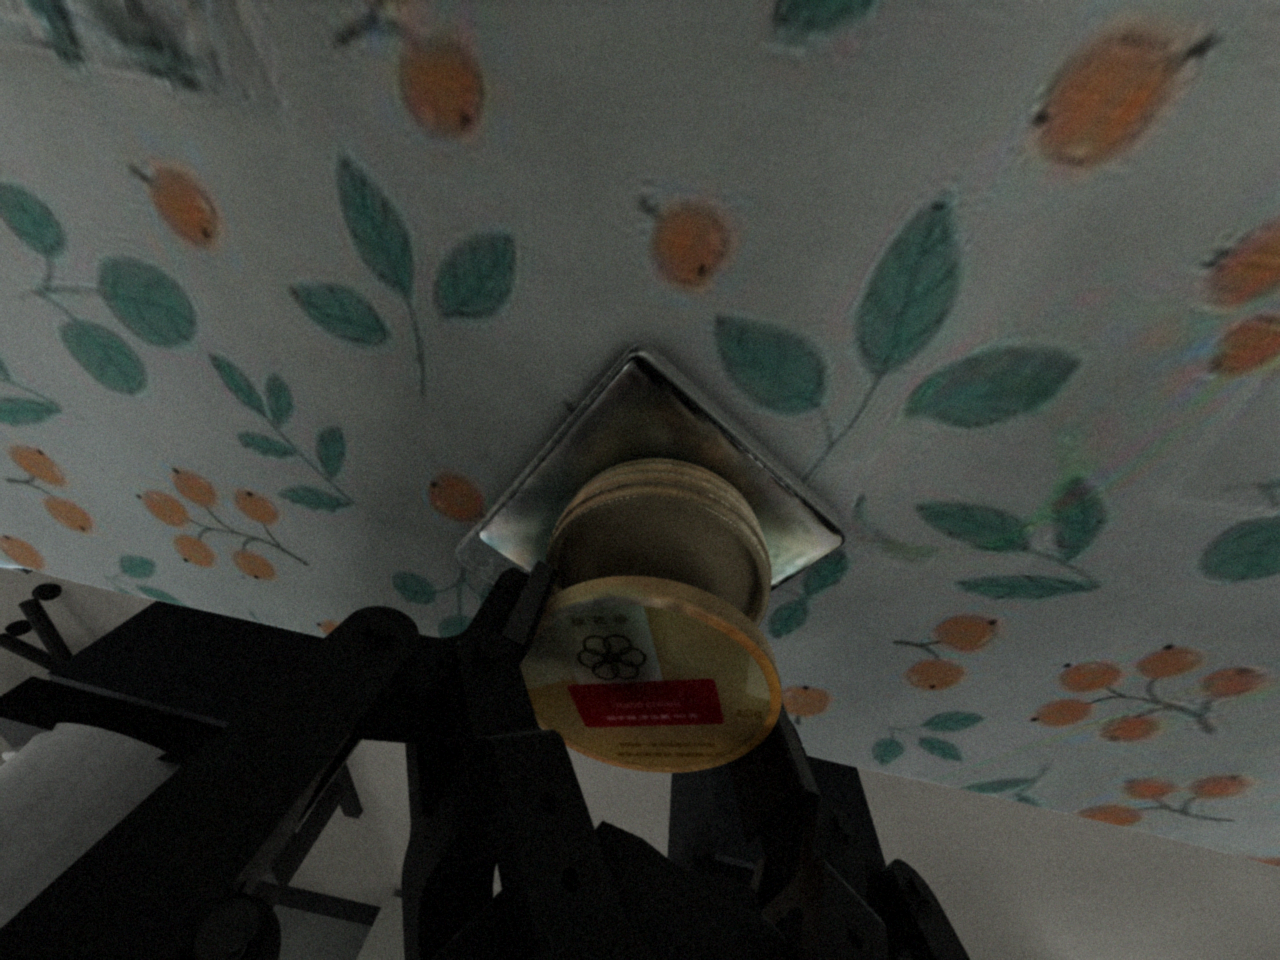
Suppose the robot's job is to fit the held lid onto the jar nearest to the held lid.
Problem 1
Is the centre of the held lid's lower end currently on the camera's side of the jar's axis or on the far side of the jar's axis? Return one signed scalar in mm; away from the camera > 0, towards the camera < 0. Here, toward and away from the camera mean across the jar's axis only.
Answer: 12.5
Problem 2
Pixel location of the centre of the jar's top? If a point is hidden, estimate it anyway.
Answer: (654,592)
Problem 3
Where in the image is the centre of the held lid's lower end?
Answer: (644,674)
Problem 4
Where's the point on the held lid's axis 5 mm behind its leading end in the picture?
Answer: (642,690)
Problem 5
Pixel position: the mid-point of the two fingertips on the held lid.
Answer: (644,644)
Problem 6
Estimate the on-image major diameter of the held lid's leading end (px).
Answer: 261
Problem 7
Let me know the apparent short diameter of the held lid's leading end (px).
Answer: 171
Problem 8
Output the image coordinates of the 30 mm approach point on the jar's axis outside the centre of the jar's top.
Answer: (643,675)
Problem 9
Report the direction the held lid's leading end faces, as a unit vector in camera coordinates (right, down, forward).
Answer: [0.12, -0.47, 0.87]
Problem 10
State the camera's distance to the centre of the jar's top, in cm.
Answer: 14.0 cm
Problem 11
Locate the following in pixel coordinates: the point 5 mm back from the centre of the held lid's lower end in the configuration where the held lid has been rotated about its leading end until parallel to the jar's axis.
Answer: (642,690)
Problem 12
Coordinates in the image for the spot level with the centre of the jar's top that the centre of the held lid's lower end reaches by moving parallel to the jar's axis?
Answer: (651,620)
